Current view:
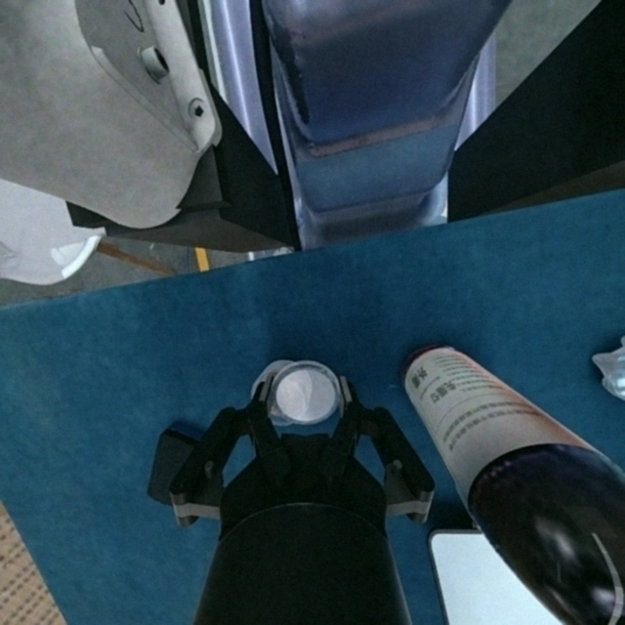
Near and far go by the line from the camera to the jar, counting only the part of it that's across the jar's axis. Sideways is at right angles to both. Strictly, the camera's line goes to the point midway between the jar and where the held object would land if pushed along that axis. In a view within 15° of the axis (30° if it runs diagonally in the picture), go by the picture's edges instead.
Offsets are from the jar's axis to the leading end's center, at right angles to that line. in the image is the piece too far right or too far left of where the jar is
too far right
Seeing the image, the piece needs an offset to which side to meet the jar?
The left
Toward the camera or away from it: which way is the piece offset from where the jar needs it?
Toward
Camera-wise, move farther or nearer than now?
Farther
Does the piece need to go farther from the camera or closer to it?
Farther from the camera, by 29.8 mm.
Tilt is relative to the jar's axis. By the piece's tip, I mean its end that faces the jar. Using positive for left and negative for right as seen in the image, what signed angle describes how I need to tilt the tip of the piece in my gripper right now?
-9°
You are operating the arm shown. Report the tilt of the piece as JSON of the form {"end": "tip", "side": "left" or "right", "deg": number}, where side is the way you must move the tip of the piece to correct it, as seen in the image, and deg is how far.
{"end": "tip", "side": "right", "deg": 9}
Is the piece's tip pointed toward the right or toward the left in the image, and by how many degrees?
Toward the left, 9°
